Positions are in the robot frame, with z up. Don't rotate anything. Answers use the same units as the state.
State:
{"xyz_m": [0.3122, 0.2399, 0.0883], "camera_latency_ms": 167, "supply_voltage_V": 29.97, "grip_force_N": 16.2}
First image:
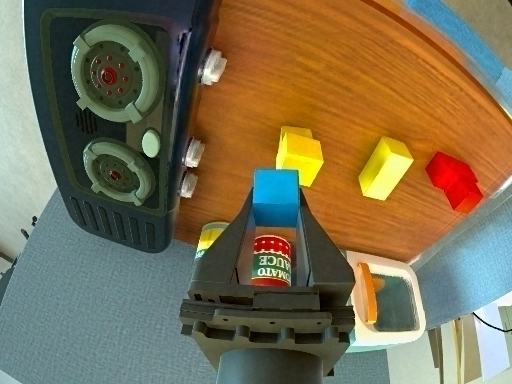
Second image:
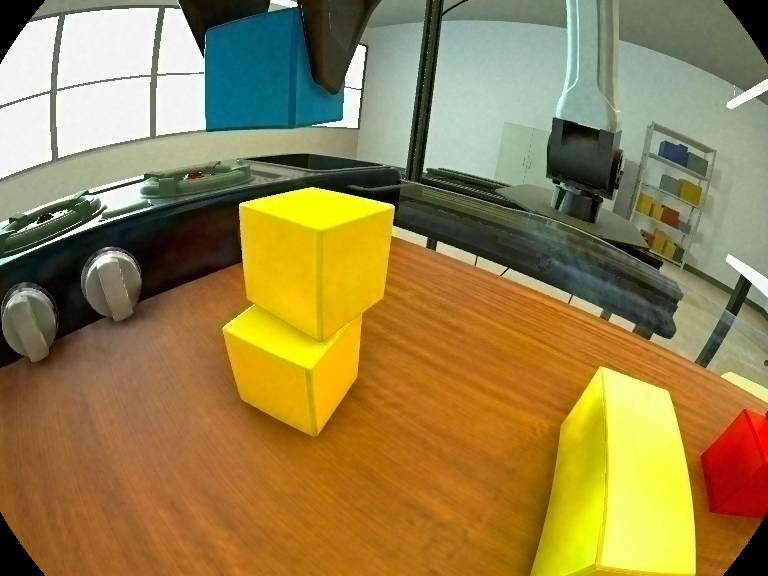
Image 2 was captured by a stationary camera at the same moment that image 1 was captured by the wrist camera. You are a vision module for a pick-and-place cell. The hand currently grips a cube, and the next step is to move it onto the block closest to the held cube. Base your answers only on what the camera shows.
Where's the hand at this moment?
[0.3122, 0.2399, 0.0883]
